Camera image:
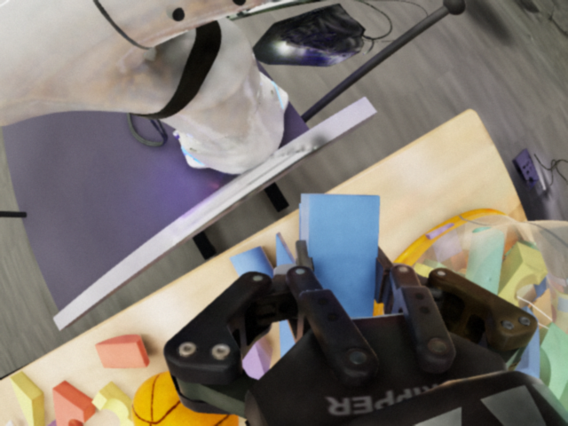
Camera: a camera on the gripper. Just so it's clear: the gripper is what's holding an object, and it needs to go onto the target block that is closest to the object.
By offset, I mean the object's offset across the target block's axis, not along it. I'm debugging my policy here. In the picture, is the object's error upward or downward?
Upward
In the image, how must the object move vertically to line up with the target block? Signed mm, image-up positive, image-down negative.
-3.0 mm
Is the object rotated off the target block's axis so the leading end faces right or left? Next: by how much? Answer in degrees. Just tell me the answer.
3° left
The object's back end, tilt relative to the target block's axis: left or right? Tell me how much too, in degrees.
3° right
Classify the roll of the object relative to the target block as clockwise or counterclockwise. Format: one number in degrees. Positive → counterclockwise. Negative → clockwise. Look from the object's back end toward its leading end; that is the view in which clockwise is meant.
-1
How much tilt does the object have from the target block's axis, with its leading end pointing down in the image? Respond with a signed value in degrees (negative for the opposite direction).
-5
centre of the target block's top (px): (317, 239)
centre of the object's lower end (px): (324, 242)
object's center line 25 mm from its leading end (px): (329, 249)
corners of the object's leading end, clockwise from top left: (300, 193), (348, 193), (345, 288), (299, 289)
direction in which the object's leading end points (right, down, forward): [0.00, -0.07, 1.00]
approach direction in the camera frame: [0.05, 0.02, 1.00]
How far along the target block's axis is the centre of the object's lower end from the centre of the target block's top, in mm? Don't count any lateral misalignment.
Unclear from nearly end-on: about 50 to 80 mm. A side view would settle it.
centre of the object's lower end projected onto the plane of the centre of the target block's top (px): (317, 236)
